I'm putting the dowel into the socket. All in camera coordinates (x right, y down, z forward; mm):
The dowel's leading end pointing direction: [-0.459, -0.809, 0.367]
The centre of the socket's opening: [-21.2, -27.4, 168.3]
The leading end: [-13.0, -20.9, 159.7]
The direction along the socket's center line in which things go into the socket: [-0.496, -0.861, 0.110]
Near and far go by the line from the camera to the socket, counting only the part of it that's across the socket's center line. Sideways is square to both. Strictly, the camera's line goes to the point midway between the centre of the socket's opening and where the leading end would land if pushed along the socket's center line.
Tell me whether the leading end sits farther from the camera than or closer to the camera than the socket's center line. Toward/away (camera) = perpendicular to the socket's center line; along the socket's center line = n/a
closer

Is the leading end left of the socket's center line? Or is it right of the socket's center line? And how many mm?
right, 3.7 mm

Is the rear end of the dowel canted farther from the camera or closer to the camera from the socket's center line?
closer

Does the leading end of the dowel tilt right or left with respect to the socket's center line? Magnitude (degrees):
right, 1 degree
